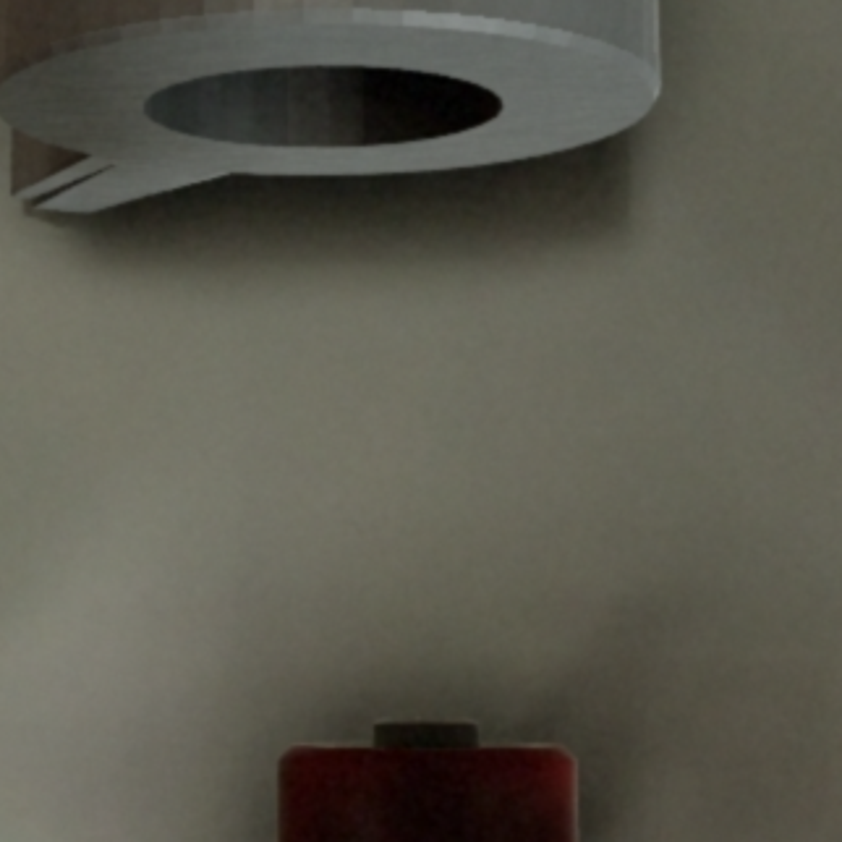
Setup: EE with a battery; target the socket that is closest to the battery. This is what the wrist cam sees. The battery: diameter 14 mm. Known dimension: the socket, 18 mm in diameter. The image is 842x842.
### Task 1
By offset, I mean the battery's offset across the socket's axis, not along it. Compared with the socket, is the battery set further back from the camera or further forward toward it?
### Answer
Further forward
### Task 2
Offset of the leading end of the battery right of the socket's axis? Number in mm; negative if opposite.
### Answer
5
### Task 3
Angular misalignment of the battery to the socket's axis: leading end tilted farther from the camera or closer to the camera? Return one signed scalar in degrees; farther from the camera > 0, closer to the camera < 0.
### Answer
0
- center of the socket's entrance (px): (322, 109)
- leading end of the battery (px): (425, 718)
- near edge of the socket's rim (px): (318, 65)
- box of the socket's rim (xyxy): [143, 66, 502, 147]
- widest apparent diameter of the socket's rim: 359 px
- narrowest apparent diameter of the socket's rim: 81 px
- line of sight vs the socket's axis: 77°
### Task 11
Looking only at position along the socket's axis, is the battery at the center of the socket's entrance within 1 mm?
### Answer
no
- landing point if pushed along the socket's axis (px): (417, 100)
